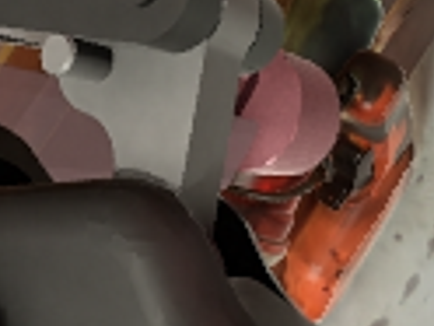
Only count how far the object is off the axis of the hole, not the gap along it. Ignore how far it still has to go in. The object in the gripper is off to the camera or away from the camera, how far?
To the camera, 6.0 mm.
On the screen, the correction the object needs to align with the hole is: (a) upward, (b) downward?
(a) upward
